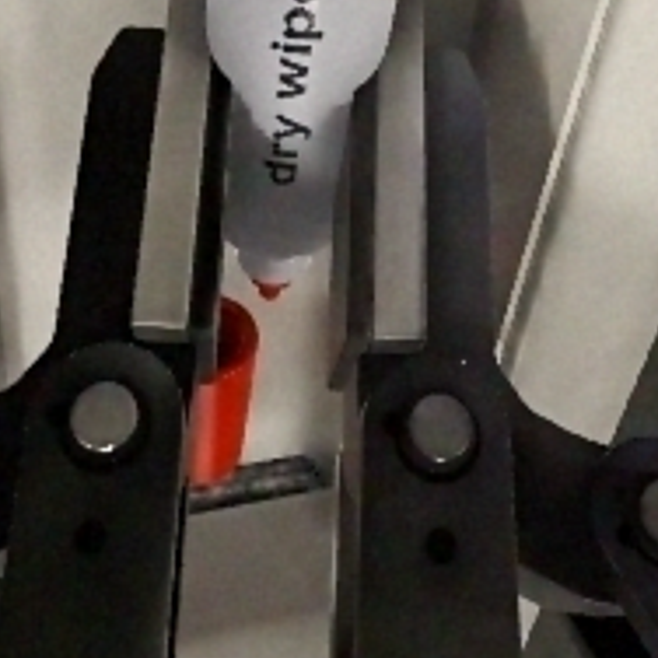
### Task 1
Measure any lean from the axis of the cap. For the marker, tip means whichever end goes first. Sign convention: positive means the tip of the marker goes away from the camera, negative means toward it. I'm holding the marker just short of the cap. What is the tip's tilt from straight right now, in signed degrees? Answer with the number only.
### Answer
12.3

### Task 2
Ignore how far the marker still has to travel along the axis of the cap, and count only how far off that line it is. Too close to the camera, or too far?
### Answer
Too far.

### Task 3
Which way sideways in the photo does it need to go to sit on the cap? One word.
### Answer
left
